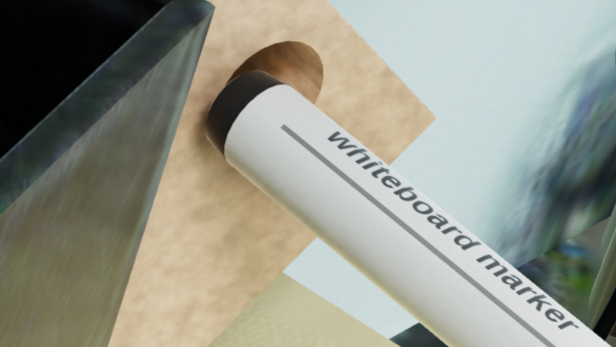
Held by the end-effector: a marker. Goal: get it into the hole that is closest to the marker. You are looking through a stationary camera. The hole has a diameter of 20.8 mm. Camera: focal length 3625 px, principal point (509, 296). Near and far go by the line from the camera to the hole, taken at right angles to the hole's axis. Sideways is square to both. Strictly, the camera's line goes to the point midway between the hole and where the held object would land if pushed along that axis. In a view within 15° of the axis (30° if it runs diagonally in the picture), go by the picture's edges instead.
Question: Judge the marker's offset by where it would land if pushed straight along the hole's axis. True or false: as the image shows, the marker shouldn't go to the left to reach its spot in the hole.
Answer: True

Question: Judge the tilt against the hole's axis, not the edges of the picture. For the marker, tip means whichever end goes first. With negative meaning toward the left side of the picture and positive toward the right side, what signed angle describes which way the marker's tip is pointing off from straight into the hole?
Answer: -5°

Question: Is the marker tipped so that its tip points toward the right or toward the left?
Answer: Its tip points toward the left.

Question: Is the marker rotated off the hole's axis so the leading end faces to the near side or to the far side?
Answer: near side

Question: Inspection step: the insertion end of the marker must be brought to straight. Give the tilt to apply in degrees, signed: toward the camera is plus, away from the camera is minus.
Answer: -12°

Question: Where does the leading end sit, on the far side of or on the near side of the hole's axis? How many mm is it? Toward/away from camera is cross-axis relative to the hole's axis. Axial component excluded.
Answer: near side, 8.2 mm

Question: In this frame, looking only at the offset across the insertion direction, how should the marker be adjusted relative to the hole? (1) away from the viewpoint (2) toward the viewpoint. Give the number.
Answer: 1

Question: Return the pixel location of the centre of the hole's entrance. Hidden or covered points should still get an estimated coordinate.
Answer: (270, 94)

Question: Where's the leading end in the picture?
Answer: (233, 103)

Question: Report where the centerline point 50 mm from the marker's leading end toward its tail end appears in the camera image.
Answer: (446, 279)

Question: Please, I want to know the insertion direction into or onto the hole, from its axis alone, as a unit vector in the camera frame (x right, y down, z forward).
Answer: [-0.57, -0.57, 0.59]

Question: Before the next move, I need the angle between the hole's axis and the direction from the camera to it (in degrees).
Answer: 49 degrees

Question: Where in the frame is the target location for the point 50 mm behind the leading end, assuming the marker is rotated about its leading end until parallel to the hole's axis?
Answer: (402, 275)

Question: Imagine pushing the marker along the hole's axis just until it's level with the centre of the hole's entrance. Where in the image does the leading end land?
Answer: (224, 93)
